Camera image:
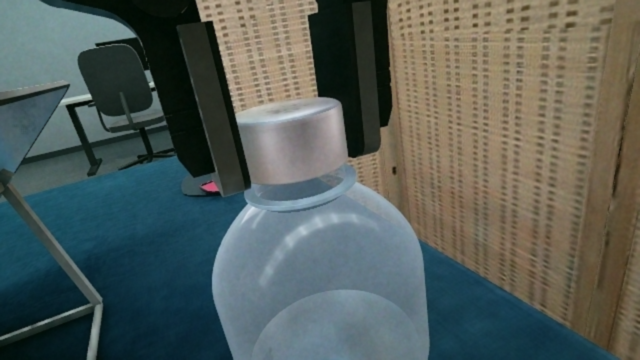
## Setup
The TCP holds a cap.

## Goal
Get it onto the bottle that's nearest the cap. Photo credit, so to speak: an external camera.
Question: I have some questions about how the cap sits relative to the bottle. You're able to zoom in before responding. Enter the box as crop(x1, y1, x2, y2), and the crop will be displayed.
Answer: crop(190, 60, 390, 260)
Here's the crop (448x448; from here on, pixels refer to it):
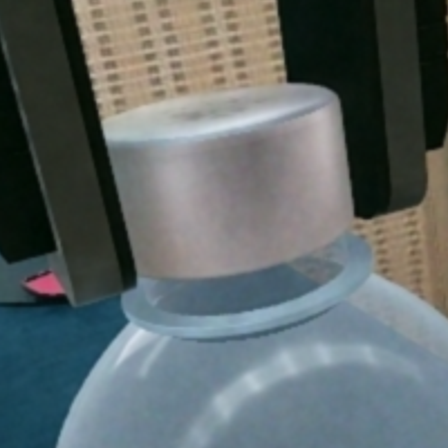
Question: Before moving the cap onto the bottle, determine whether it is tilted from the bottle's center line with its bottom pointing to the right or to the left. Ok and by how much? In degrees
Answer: left, 1 degree
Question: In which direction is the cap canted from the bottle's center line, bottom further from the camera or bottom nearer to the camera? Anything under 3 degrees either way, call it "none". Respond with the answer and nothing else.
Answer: none
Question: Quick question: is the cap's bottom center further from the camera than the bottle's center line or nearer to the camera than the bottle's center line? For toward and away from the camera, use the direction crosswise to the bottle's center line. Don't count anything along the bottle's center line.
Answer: further
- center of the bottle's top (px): (246, 269)
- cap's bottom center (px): (231, 231)
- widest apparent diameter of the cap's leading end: 248 px
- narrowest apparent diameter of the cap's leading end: 78 px
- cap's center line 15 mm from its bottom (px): (209, 109)
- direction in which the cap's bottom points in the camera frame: [0.15, 0.92, 0.36]
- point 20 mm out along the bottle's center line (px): (213, 107)
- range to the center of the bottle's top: 10.0 cm
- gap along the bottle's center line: 5 mm
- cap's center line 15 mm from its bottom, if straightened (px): (206, 109)
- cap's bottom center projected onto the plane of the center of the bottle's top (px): (238, 265)
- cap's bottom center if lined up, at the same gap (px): (239, 234)
